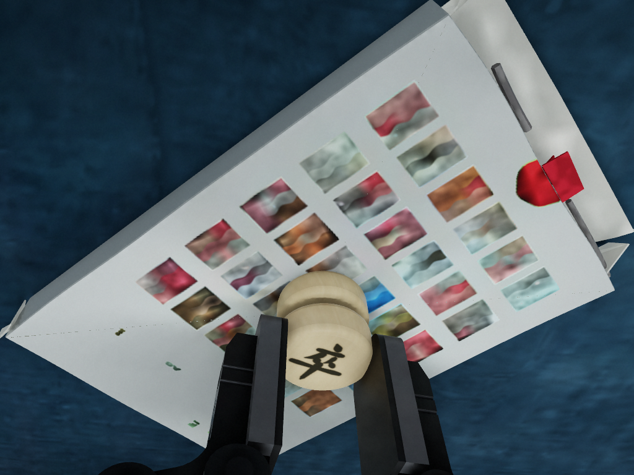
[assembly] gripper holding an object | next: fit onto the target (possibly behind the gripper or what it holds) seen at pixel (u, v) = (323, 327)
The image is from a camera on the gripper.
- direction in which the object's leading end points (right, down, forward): [-0.01, -0.62, 0.78]
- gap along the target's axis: 2.0 mm
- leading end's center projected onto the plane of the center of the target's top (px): [322, 328]
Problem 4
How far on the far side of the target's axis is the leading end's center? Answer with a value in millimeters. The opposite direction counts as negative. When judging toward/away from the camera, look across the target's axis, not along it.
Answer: 0.5
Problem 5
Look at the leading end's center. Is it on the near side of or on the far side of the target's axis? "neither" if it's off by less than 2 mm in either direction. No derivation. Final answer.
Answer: neither
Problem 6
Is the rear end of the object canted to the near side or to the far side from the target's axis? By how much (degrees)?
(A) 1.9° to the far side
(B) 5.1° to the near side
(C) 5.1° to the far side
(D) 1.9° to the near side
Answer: C
